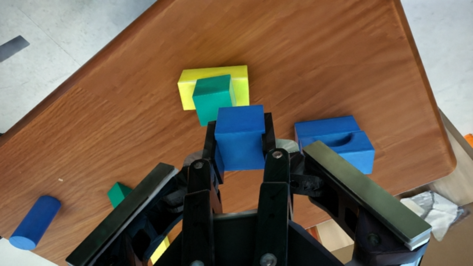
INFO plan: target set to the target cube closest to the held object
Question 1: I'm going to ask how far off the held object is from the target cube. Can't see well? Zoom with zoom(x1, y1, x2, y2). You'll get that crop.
zoom(160, 40, 320, 200)
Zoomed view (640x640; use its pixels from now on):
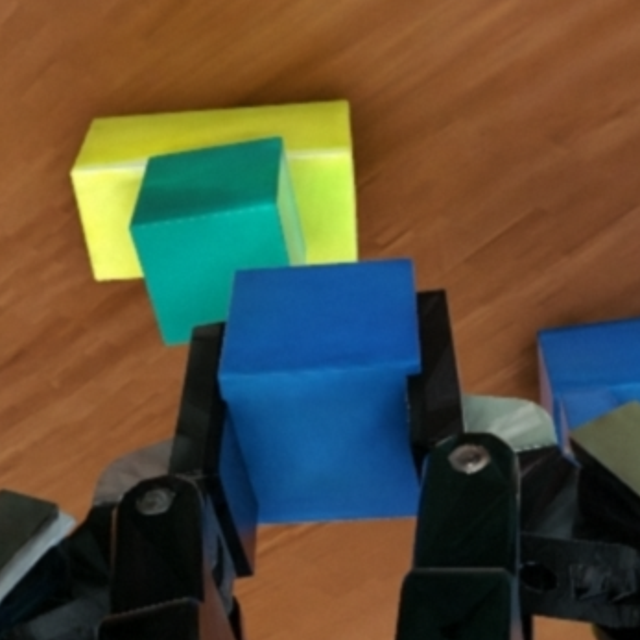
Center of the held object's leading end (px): [330, 337]
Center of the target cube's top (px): [218, 278]
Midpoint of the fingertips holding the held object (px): [329, 353]
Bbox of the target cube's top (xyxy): [126, 203, 304, 348]
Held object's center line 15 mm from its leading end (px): [329, 392]
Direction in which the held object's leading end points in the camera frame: [0.03, -0.60, 0.80]
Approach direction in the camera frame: [0.02, -0.60, 0.80]
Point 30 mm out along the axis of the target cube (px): [204, 370]
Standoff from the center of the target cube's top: 33.1 mm
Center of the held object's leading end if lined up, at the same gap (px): [202, 380]
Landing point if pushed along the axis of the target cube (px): [331, 238]
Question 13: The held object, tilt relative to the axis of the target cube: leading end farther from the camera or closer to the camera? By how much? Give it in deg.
0 degrees
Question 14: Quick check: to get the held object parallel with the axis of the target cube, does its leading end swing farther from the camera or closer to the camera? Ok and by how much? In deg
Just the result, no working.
0 degrees
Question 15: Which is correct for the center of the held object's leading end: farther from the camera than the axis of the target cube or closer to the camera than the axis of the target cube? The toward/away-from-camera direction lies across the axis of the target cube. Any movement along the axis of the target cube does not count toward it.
Closer
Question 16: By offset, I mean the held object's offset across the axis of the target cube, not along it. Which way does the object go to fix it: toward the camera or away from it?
Away from the camera, 11.3 mm.
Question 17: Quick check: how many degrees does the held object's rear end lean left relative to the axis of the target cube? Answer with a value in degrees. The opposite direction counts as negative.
1
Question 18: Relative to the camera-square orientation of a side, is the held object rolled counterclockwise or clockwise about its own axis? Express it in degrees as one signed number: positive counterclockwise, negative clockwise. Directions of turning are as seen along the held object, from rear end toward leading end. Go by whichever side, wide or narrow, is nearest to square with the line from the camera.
6
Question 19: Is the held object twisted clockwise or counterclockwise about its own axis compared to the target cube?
Clockwise
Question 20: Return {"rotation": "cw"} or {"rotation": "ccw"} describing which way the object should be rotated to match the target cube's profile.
{"rotation": "ccw"}
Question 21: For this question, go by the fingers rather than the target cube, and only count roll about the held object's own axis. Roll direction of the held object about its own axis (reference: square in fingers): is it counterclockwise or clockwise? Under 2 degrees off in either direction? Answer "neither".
Clockwise
